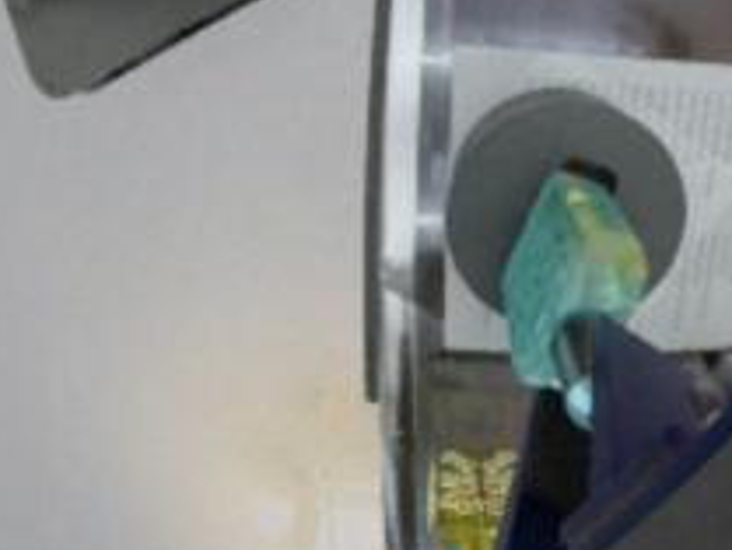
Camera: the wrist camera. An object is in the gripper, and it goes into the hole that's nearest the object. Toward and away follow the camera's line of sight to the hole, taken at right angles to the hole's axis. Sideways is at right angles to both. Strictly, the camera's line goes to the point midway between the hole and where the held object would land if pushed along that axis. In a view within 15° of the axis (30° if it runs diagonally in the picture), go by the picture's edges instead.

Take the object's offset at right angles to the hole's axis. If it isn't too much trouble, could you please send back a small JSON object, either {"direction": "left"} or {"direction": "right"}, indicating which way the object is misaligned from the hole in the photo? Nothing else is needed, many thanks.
{"direction": "left"}
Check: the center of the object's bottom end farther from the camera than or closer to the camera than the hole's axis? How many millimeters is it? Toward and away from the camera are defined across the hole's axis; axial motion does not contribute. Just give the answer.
closer, 4.8 mm
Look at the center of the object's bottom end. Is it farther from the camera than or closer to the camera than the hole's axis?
closer
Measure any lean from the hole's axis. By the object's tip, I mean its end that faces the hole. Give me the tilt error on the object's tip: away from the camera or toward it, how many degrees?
Toward the camera, 4°
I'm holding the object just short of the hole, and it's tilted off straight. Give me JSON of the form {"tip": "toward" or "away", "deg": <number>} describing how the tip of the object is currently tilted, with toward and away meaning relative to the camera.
{"tip": "toward", "deg": 4}
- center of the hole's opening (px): (569, 223)
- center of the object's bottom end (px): (553, 238)
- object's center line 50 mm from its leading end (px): (572, 298)
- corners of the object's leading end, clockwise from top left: (552, 166), (611, 187), (554, 303), (497, 285)
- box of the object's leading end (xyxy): [497, 166, 611, 303]
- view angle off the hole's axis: 21 deg
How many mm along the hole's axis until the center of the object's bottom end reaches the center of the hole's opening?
Can't tell exactly from this far: about 0 to 28 mm. A closer look would help.
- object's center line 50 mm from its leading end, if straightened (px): (570, 288)
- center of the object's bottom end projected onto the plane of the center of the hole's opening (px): (547, 221)
